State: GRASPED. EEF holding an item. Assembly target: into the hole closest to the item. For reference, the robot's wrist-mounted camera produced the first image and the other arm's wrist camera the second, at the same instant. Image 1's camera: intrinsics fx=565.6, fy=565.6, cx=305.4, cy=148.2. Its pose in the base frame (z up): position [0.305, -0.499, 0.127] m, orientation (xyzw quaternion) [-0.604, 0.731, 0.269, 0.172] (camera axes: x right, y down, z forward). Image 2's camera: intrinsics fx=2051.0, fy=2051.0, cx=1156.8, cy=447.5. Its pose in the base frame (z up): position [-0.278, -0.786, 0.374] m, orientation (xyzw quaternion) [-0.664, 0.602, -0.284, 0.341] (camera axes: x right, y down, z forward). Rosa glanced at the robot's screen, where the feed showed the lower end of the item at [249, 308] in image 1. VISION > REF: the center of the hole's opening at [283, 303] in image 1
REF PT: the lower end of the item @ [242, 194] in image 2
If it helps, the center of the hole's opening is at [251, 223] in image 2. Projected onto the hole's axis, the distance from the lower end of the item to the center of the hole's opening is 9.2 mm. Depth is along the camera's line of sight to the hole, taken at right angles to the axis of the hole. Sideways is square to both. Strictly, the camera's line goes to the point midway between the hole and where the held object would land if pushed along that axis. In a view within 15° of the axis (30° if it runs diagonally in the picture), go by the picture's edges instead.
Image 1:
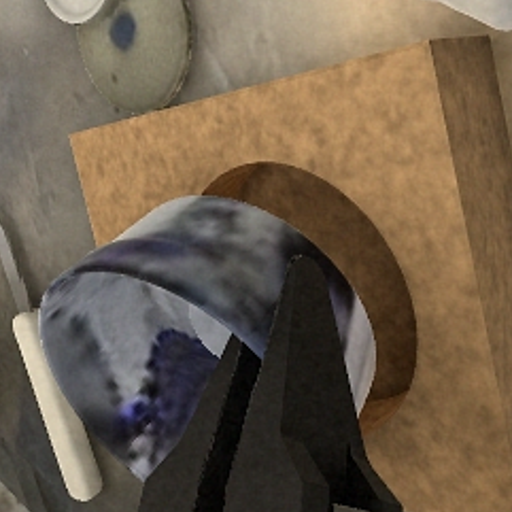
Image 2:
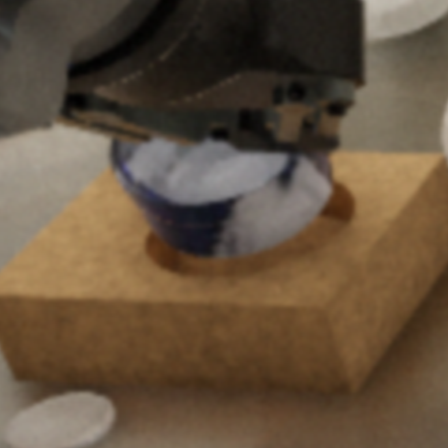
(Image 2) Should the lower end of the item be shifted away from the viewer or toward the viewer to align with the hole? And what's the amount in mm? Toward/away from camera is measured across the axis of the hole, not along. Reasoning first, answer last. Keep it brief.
Image 2: leading end at [242, 194], hole at [251, 223]
Image 1: leading end at [249, 308], hole at [283, 303]
Let g be the gap along the axis, d the offset away from image 2's camera, and s the offset to the right in image 2
s ≈ 0.2 mm
In image 2 it looks 9.5 mm out along the axis: 0.89 g + 0.46 d = 9.5
In image 1 it looks -3.0 mm across the axis (down is positive): -0.99 d - 0.14 s = -3.0
Solving: g = 9.1 mm, d = 3.0 mm
Final answer: 3.0 mm toward
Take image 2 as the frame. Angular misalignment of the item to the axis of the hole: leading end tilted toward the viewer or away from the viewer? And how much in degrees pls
16° away
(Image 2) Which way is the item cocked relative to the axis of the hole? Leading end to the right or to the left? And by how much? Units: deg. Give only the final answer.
5° right
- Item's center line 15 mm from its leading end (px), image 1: [210, 359]
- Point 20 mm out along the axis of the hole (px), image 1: [222, 343]
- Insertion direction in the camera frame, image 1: [0.58, -0.19, 0.80]
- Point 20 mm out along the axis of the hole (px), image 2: [232, 169]
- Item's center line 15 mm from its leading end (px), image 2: [226, 162]
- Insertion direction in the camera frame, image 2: [0.03, 0.79, 0.61]
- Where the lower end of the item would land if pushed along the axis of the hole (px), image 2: [250, 219]
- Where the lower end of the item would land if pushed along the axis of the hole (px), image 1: [275, 292]
